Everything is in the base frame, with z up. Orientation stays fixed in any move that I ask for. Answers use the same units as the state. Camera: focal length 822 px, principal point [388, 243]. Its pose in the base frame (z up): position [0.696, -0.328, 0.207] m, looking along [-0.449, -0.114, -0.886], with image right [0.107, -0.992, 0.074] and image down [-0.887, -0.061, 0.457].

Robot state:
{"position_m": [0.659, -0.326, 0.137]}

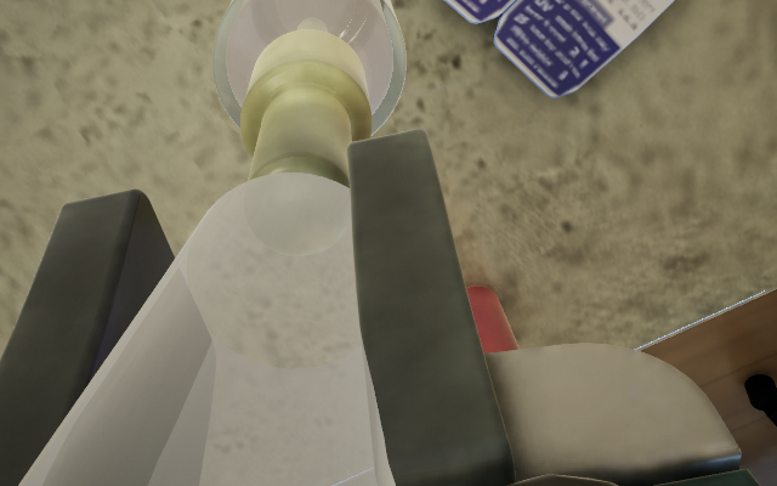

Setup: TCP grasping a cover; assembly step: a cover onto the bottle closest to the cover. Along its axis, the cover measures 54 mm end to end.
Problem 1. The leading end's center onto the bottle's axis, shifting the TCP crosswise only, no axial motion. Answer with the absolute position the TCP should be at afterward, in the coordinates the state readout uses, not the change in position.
[0.663, -0.326, 0.137]
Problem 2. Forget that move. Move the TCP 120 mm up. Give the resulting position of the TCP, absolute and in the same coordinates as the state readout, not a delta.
[0.659, -0.326, 0.257]
